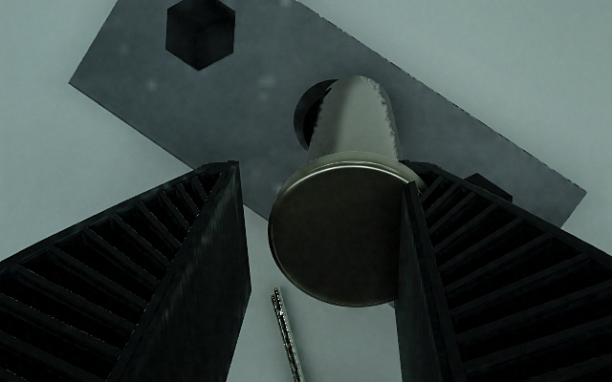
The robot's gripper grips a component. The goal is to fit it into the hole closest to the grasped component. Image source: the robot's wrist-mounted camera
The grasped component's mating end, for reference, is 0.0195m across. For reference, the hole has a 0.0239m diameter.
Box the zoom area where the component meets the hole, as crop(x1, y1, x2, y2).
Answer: crop(180, 0, 510, 330)
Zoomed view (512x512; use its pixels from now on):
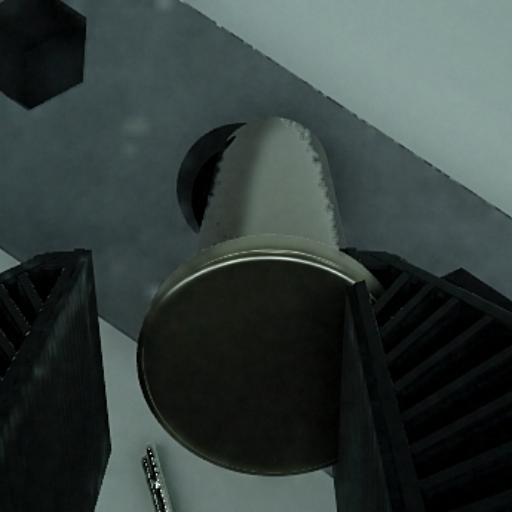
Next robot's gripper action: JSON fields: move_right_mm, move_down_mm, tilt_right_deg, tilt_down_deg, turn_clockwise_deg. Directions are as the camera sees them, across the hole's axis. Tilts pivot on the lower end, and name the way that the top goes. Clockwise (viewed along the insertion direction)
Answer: {"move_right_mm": -5.8, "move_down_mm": 1.7, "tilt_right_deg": 0, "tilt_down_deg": -24, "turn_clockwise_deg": 0}
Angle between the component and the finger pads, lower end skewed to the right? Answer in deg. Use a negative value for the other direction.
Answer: 0
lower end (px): [271, 172]
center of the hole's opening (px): [240, 187]
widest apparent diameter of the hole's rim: 129 px
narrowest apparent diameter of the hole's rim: 126 px
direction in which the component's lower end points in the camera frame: [0.09, -0.45, 0.89]
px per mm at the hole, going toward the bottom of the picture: 5.4
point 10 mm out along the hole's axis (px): [237, 182]
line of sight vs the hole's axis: 6 deg
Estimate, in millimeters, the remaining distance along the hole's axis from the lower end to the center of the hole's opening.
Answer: Hard to tell when looking along the axis: probably 1 to 16 mm. A look from the side would help.
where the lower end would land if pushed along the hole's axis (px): [271, 178]
